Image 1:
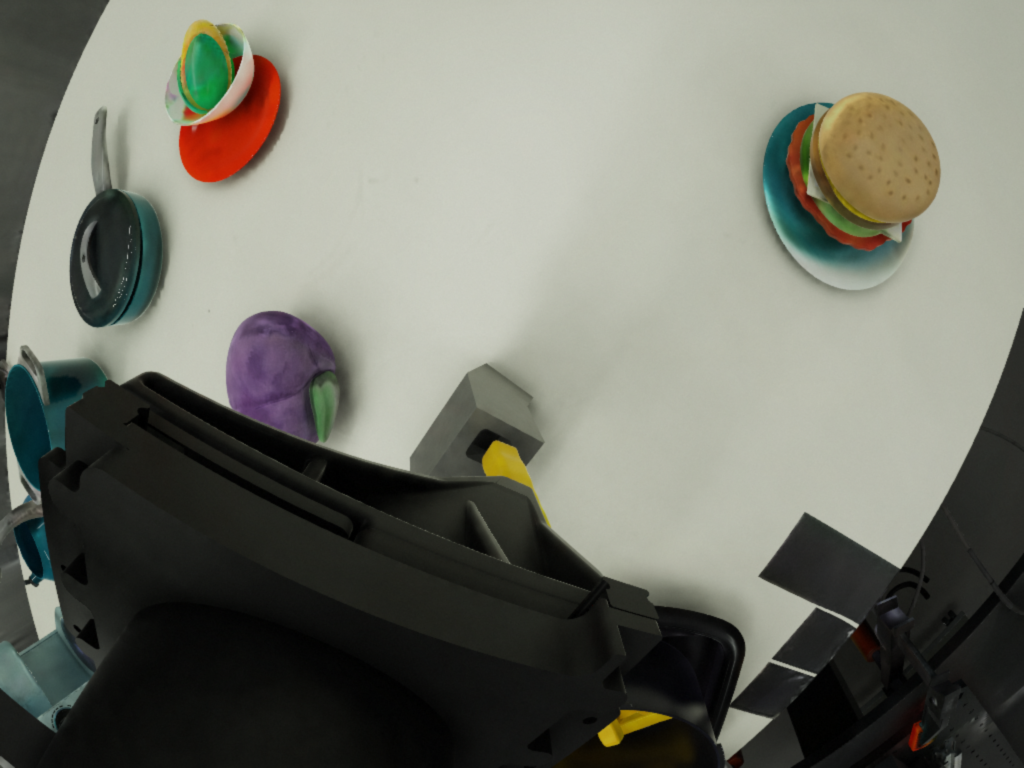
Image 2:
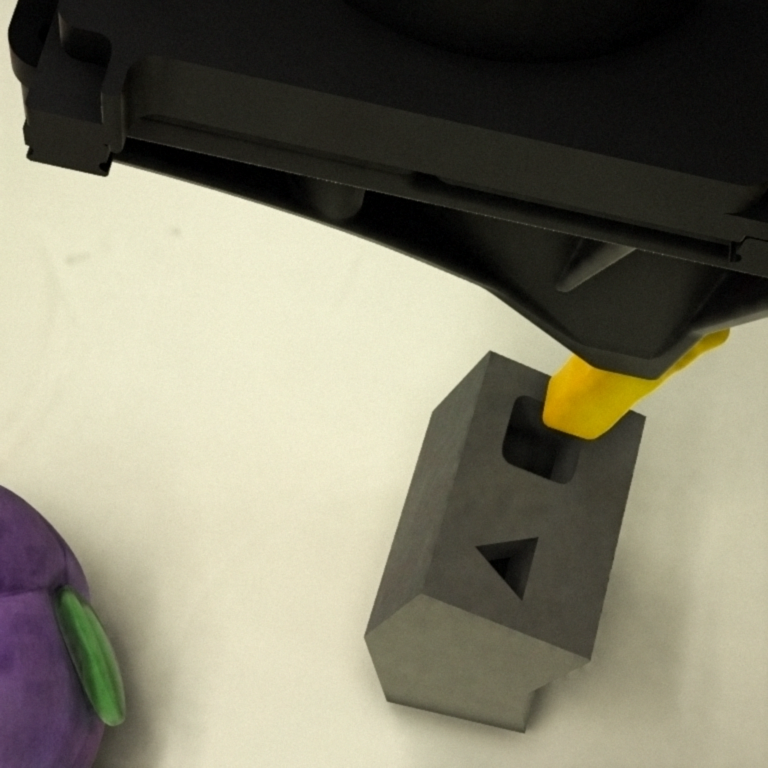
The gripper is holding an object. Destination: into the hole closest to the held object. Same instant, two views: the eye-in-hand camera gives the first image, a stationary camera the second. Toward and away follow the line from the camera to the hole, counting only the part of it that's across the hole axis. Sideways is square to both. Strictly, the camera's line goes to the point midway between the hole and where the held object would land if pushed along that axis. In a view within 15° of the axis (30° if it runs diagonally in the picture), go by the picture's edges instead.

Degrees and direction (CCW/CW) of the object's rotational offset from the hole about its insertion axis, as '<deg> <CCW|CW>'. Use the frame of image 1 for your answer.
5 CCW

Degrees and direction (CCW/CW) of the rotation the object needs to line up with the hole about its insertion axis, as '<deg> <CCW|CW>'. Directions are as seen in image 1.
5 CW

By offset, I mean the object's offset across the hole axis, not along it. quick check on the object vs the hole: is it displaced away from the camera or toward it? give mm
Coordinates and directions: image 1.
toward the camera, 1.9 mm

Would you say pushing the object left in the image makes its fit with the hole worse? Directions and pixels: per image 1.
No

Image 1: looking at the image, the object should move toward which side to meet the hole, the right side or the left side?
the left side
